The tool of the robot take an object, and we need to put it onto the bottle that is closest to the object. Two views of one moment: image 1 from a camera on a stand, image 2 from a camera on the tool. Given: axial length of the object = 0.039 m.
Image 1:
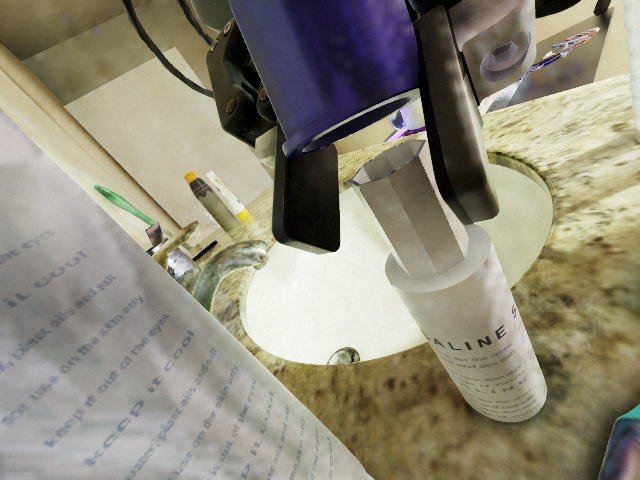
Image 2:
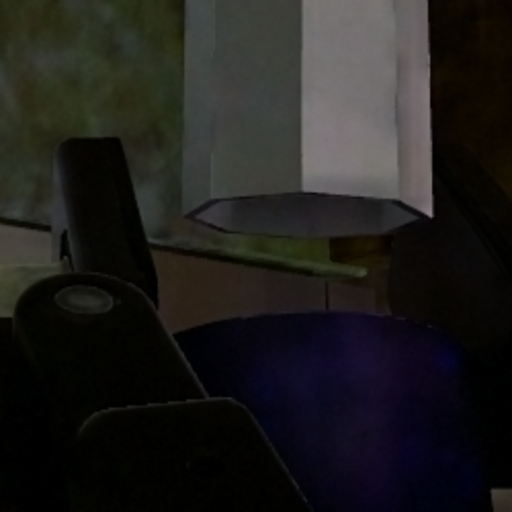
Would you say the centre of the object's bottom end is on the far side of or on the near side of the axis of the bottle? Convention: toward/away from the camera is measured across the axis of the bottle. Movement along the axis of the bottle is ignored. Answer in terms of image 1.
Near side
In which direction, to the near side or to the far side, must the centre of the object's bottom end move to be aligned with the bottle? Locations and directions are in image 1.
Far side
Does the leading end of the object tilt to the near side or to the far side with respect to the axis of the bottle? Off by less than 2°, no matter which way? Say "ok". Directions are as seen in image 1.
Near side
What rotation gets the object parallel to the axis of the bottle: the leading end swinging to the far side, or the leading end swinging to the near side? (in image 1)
Far side
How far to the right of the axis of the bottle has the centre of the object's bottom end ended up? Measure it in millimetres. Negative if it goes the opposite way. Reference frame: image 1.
-2.8
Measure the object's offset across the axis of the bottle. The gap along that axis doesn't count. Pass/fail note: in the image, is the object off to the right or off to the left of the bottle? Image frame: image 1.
Off to the left
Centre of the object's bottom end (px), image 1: (354, 127)
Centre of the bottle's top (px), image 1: (385, 161)
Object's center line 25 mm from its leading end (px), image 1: (310, 13)
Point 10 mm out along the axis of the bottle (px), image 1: (369, 130)
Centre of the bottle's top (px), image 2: (305, 217)
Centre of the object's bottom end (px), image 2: (292, 374)
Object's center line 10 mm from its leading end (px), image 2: (301, 470)
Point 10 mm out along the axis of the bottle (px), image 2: (305, 319)
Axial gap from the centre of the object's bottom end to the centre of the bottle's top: 14.2 mm
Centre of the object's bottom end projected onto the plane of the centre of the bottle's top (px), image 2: (292, 237)
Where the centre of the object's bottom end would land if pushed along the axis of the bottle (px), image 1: (381, 177)
